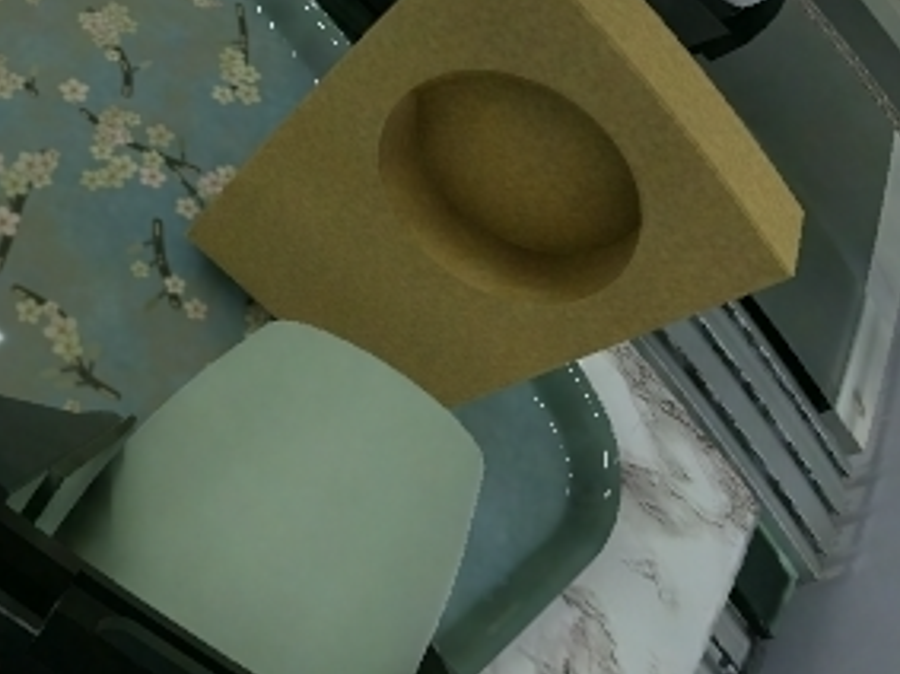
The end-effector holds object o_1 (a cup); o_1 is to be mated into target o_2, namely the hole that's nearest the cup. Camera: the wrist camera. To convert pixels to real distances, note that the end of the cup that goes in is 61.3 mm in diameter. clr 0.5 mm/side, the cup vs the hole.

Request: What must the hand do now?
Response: Swing the cup's rear end 19° toward the camera, pivoting on its leading end. Move the cup 9.8 mm toward the camera. Then push it straight in.
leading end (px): (374,398)
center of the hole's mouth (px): (504,196)
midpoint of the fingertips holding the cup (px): (227,587)
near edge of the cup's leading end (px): (394,366)
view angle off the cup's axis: 76°
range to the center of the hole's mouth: 18.6 cm
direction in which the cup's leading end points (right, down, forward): [0.55, -0.82, 0.14]
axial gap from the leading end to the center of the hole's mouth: 57.5 mm
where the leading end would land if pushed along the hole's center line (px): (487,223)
